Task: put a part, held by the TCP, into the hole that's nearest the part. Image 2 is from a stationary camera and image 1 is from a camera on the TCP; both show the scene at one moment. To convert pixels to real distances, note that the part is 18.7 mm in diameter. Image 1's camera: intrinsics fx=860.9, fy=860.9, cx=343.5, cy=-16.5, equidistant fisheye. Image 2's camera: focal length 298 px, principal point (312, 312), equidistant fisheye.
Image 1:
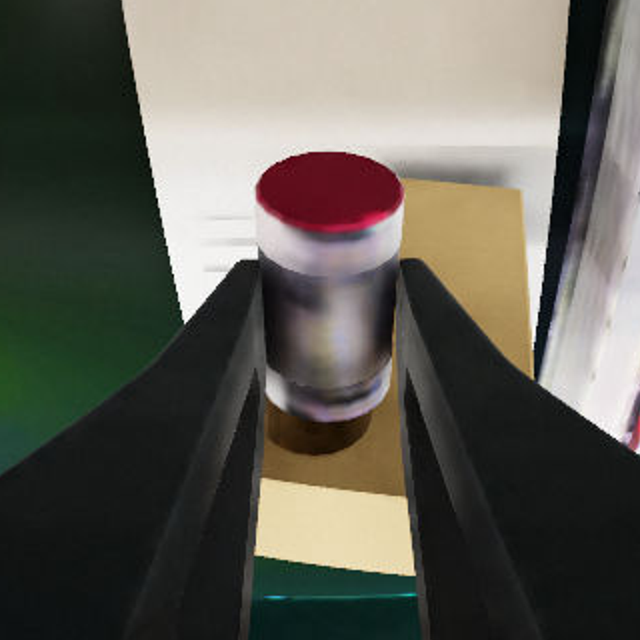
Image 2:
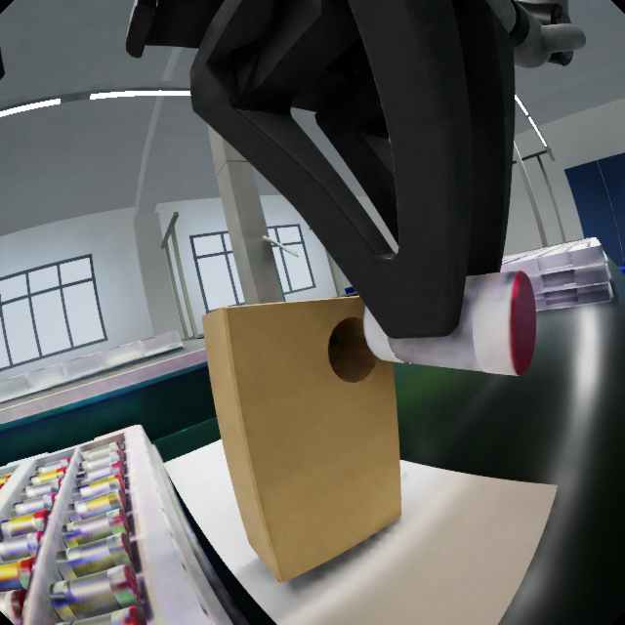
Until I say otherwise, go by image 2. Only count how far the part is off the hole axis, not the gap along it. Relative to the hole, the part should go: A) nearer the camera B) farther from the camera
B
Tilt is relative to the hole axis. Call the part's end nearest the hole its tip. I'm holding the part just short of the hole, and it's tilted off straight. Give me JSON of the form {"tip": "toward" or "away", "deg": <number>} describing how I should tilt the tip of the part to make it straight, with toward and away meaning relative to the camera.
{"tip": "away", "deg": 2}
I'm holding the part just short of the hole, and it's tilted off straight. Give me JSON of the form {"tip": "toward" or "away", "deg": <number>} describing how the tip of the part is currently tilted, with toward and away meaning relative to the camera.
{"tip": "toward", "deg": 2}
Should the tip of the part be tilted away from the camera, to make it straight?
Yes
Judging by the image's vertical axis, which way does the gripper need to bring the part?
Down
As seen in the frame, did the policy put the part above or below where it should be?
Above
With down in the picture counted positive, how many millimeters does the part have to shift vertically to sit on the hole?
7 mm
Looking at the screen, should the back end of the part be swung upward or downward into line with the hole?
upward
